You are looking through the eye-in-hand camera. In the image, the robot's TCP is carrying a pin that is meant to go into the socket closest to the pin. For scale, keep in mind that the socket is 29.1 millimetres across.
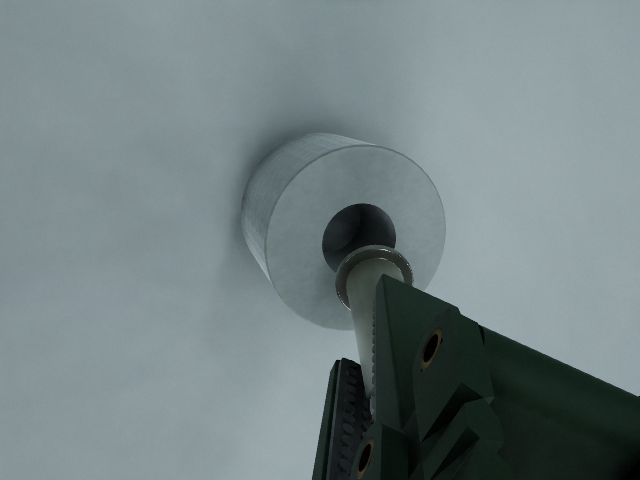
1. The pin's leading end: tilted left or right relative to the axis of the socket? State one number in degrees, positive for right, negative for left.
13.8
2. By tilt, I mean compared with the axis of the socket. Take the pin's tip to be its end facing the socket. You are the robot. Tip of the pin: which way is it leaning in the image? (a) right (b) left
a
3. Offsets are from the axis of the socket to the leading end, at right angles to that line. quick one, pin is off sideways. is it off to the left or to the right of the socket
to the left
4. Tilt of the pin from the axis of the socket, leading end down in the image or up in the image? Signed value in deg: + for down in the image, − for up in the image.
-7.7
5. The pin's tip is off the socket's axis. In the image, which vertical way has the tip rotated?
Up
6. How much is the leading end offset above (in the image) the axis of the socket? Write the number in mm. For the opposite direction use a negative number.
-9
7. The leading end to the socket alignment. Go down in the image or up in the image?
up
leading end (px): (373, 279)
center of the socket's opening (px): (359, 242)
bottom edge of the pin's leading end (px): (371, 313)
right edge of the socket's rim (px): (395, 239)
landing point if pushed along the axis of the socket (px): (356, 265)
